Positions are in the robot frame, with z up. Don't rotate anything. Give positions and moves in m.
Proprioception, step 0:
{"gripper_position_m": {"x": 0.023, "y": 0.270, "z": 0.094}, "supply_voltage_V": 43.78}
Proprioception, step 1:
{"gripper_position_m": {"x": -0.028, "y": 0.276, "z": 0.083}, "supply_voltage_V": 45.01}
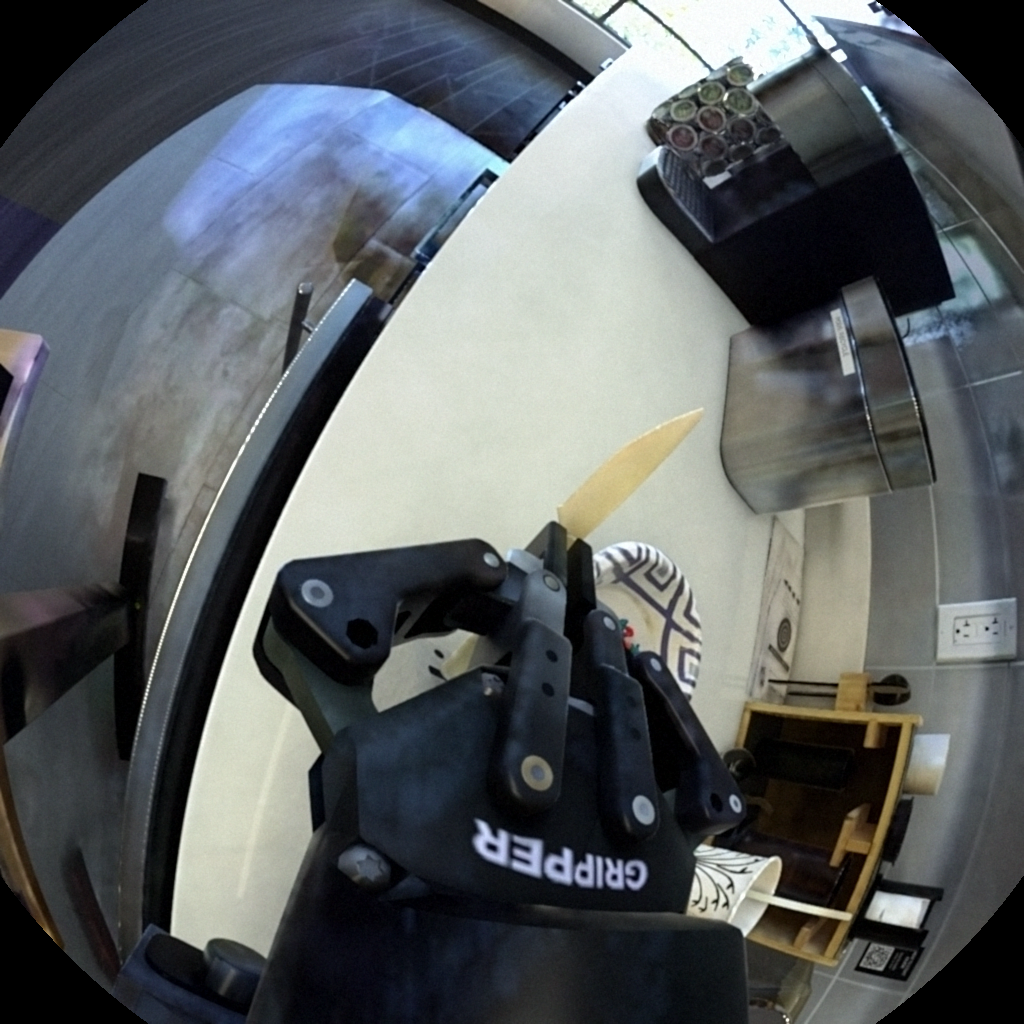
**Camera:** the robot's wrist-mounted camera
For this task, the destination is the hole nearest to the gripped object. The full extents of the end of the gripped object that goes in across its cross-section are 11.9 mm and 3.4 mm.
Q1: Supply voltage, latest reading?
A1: 45.01 V
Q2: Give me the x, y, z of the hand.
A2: {"x": -0.028, "y": 0.276, "z": 0.083}
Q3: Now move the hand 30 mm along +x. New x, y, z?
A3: {"x": 0.002, "y": 0.276, "z": 0.083}
